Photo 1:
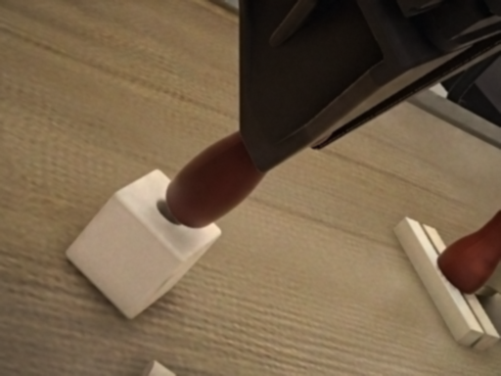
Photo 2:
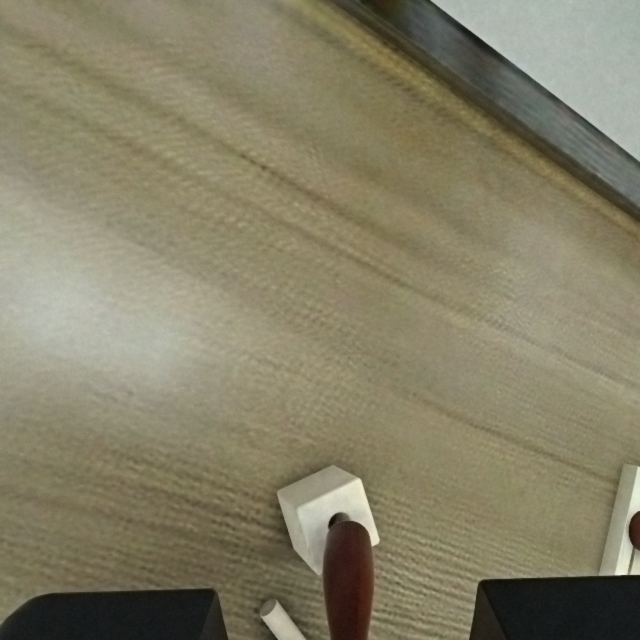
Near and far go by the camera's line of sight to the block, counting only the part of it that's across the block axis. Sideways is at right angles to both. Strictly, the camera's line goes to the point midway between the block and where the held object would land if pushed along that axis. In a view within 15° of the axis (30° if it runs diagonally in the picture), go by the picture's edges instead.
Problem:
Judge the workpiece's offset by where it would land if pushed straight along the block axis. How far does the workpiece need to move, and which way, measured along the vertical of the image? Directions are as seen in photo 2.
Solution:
2.0 mm toward the top

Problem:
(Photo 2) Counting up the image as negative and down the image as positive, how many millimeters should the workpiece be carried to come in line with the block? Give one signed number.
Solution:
-2.0 mm

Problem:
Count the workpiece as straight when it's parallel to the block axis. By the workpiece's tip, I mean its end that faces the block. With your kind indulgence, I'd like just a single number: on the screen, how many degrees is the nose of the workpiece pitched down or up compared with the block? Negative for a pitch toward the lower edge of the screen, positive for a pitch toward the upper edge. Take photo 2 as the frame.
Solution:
+28°

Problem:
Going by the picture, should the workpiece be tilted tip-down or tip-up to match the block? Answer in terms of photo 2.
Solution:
tip-down

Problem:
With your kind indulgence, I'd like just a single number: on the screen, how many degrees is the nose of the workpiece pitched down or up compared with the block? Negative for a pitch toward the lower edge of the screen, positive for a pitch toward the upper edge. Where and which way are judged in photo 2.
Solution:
+28°

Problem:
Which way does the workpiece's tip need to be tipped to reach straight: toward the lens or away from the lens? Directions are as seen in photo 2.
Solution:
Toward the lens, by 7°.

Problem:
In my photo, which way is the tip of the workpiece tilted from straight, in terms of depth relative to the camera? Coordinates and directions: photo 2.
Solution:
Away from the camera
